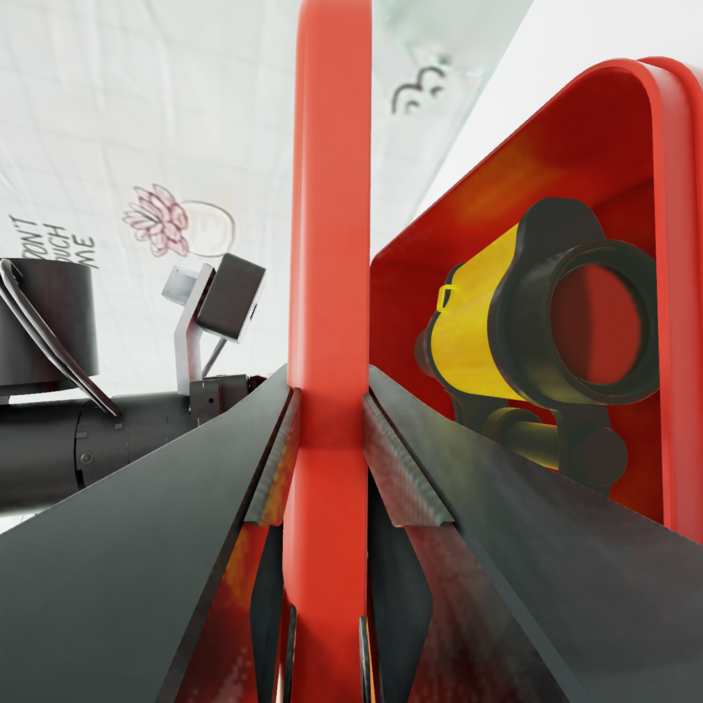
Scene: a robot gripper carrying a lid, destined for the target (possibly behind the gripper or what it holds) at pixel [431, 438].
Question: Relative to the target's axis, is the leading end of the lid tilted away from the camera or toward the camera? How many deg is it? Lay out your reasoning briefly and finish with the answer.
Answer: If it were straight, the lid would be seen about 74° from end-on
It's seen about 88° from end-on
Its back end leans 88 - 74 = 14° away from the camera, so its leading end points toward the camera
Final answer: Toward, 14°
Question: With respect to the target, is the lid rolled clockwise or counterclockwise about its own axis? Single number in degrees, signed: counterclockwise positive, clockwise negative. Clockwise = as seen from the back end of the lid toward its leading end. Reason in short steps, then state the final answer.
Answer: Across its leading end, its midline runs from (349, 676) to (355, 170)
Matched to the target, that would run from (349, 677) to (355, 171)
So it's rolled about 0°
Final answer: 0
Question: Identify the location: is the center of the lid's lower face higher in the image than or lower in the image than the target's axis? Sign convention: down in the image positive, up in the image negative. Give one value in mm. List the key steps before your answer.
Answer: Leading end at (352, 411), target at (431, 438)
Gap along the axis ≈ 27.2 mm
Pushed straight on, it lands at (421, 412)
Its miss has a component of 25.5 px up in the image
Scale that way ≈ 2.74 px/mm
Offset = 25.5 / 2.74 = 9.3 mm
Final answer: -9.3
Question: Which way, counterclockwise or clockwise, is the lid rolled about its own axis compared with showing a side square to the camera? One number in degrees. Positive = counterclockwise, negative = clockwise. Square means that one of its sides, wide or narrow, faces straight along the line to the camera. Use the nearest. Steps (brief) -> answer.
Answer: Across its leading end, its midline runs from (349, 676) to (355, 170)
Square to the camera, that would run from (349, 684) to (355, 176)
So it's rolled about 3° clockwise
Final answer: -3
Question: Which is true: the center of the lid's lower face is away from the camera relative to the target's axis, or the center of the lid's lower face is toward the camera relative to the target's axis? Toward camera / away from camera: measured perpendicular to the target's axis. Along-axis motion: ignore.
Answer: Away
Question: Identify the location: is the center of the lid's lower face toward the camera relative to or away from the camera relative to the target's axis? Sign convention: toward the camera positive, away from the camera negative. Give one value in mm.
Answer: -8.1
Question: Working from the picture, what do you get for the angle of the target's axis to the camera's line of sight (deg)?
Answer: 64°
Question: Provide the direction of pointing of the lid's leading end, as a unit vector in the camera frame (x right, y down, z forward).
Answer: [1.00, 0.01, 0.02]
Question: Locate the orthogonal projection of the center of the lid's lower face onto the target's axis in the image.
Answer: (358, 438)
